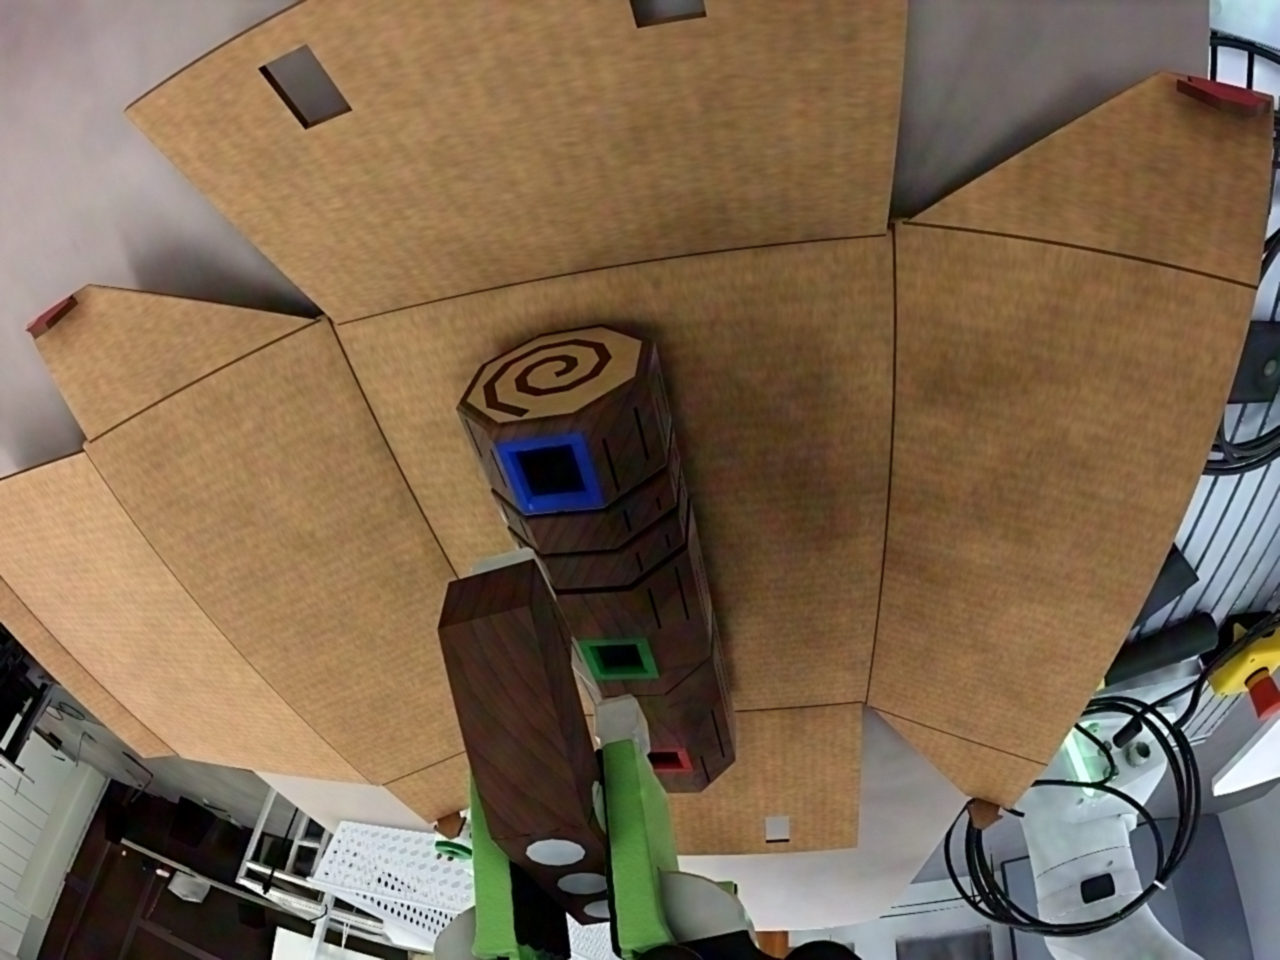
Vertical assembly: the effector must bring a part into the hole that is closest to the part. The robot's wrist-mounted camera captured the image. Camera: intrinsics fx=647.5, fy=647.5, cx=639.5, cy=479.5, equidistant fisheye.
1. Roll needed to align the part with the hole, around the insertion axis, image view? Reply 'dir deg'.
cw 5
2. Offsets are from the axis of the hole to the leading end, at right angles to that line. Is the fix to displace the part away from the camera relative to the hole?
Yes
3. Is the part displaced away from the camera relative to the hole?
No
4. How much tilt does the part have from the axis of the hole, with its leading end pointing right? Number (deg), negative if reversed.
-9
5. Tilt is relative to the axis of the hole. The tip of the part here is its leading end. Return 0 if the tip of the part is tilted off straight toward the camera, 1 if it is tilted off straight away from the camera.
1
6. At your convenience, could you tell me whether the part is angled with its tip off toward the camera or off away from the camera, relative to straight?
Away
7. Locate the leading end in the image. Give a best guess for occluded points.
(620, 706)
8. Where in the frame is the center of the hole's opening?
(619, 659)
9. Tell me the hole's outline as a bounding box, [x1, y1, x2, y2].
[590, 645, 646, 673]
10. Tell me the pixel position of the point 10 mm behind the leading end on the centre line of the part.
(622, 733)
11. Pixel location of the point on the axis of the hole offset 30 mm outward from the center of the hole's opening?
(606, 747)
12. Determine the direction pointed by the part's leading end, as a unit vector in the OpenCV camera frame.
[-0.08, -0.49, 0.87]
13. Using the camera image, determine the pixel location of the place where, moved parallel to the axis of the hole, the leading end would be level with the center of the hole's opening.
(626, 653)
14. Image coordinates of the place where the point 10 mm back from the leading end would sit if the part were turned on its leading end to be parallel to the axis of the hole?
(615, 737)
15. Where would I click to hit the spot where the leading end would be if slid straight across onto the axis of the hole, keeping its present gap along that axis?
(611, 711)
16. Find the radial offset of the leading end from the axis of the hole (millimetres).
4
